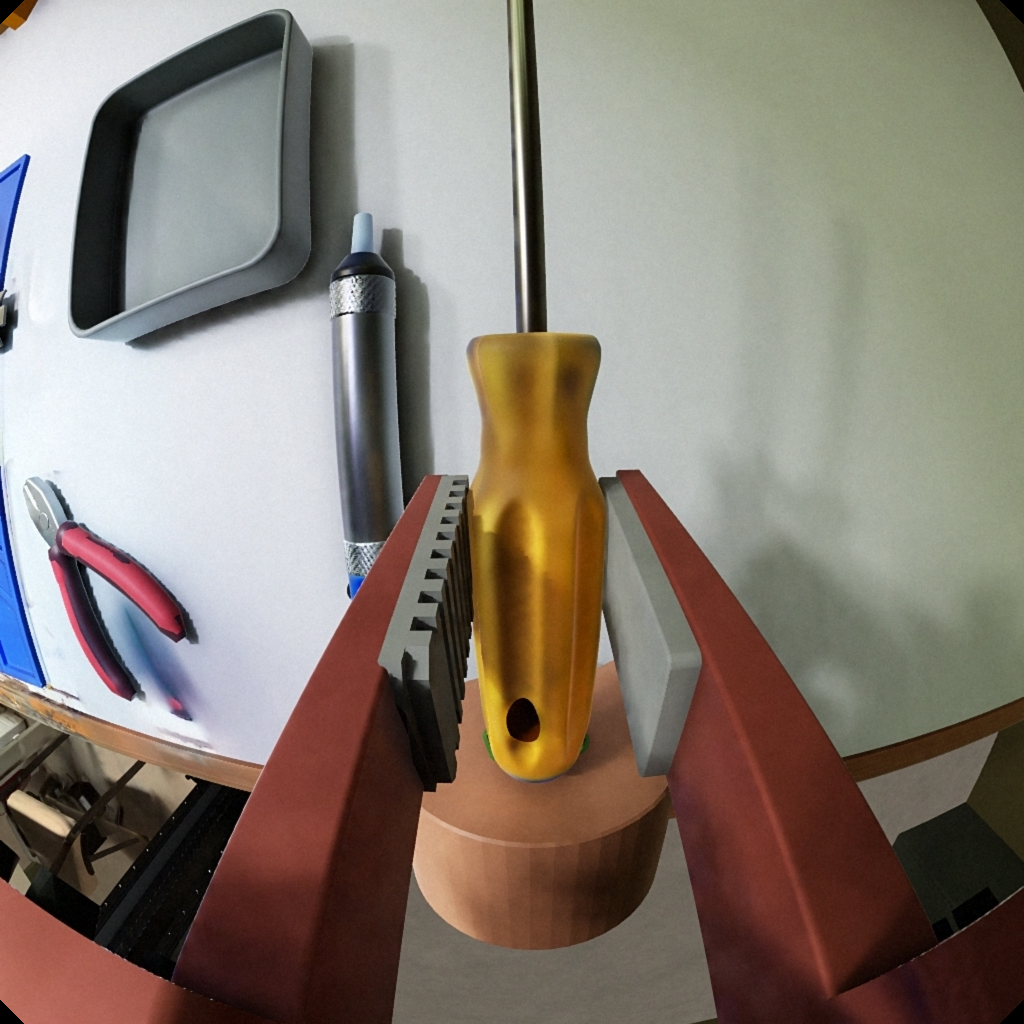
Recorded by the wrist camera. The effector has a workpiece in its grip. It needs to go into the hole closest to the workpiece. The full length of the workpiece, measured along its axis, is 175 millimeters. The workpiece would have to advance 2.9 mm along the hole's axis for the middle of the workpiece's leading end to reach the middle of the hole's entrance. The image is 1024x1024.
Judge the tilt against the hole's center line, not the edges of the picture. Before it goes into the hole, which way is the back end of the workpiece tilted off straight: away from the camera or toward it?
The back end is tilted 7° toward the camera.
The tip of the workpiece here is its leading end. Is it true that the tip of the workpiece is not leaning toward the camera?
Yes
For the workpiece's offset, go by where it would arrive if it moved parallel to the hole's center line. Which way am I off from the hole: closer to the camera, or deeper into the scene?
Closer to the camera.
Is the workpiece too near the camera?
Yes
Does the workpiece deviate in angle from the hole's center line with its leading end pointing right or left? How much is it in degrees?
0°
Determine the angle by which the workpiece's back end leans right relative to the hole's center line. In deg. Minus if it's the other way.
0
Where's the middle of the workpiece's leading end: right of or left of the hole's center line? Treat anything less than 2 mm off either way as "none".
none
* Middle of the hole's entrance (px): [535, 737]
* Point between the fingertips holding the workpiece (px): [534, 529]
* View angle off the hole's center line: 53°
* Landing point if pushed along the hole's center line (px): [536, 773]
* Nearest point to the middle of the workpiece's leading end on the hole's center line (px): [535, 727]
